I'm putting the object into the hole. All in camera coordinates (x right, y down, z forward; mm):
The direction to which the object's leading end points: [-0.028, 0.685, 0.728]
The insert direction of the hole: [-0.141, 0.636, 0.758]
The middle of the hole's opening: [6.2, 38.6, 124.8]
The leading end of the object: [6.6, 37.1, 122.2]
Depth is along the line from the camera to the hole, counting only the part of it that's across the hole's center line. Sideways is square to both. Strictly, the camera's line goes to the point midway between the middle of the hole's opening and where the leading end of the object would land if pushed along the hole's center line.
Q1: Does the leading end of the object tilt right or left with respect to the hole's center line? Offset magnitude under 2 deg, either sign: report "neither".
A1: Right

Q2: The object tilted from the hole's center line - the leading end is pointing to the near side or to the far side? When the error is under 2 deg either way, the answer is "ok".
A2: ok

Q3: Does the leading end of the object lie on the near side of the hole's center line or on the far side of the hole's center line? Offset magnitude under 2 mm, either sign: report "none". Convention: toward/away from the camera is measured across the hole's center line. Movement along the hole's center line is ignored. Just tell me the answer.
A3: none
